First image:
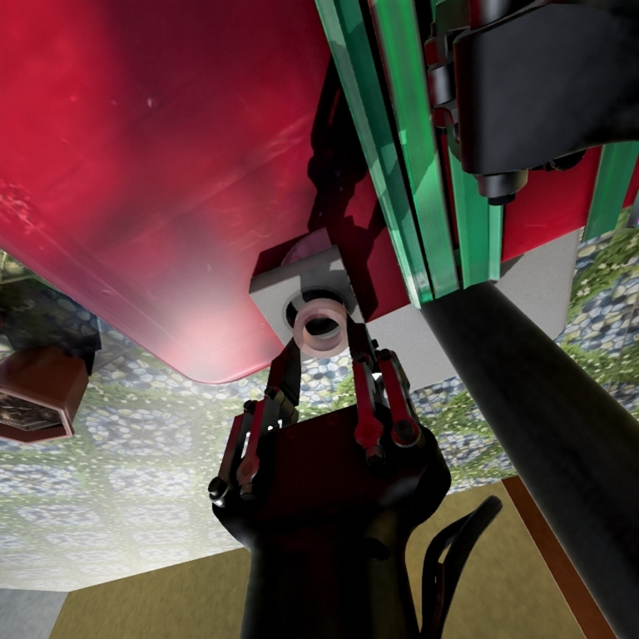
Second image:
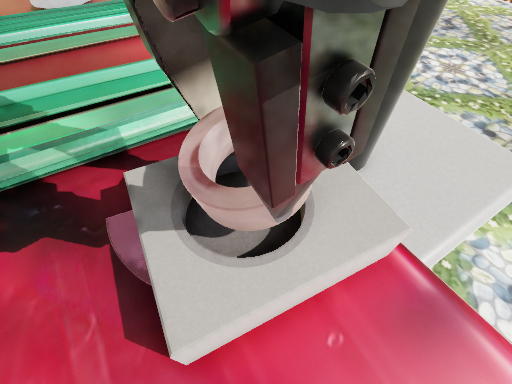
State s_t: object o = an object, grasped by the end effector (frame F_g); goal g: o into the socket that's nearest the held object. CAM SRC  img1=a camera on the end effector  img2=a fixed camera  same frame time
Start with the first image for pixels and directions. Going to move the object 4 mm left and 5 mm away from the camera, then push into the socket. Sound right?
Not yet. That move goes the wrong way. Swing the object's rear end 6° right and 13° away from the camera, pivoting on its leading end. Shift the object 4 mm left and 5 mm toward the camera. Then push it straight in.
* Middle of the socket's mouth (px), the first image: (315, 313)
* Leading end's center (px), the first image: (323, 323)
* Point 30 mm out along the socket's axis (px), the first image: (319, 341)
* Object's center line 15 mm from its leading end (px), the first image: (322, 333)
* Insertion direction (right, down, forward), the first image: [-0.10, -0.64, 0.76]
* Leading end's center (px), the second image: (253, 175)
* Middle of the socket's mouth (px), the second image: (243, 198)
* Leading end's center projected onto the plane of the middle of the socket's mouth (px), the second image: (253, 187)
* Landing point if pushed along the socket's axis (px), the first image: (322, 317)
